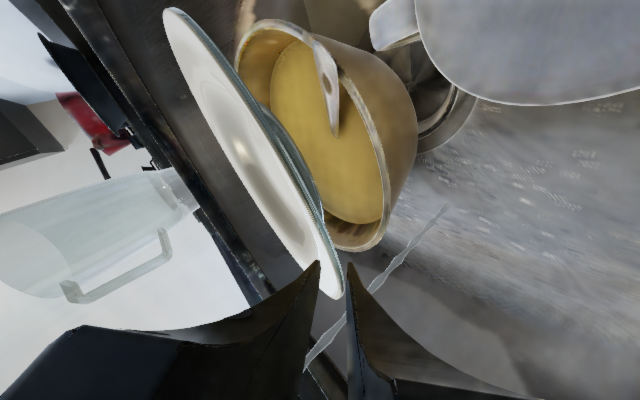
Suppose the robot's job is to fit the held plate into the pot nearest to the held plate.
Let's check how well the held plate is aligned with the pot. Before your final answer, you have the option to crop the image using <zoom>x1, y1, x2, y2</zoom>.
<zoom>190, 0, 580, 390</zoom>
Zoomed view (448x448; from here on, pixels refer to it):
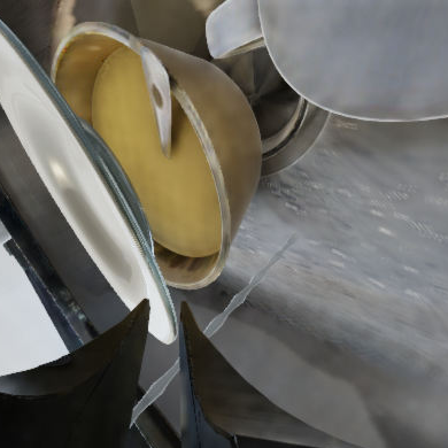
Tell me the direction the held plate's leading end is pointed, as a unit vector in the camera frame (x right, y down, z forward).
[0.79, -0.52, 0.33]
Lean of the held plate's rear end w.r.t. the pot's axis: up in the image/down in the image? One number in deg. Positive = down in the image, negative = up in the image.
1
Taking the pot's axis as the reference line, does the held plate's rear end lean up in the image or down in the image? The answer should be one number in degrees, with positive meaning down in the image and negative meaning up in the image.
1
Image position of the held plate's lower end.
(107, 194)
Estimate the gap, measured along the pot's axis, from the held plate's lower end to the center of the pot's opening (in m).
0.014 m
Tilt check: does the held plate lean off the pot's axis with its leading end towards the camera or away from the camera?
towards
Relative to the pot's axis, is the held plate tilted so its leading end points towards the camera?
yes
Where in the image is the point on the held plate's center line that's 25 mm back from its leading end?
(78, 210)
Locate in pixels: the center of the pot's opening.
(121, 186)
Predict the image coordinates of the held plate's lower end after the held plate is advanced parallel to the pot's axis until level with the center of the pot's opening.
(122, 186)
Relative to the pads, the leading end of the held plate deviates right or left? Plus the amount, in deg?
right, 46 degrees
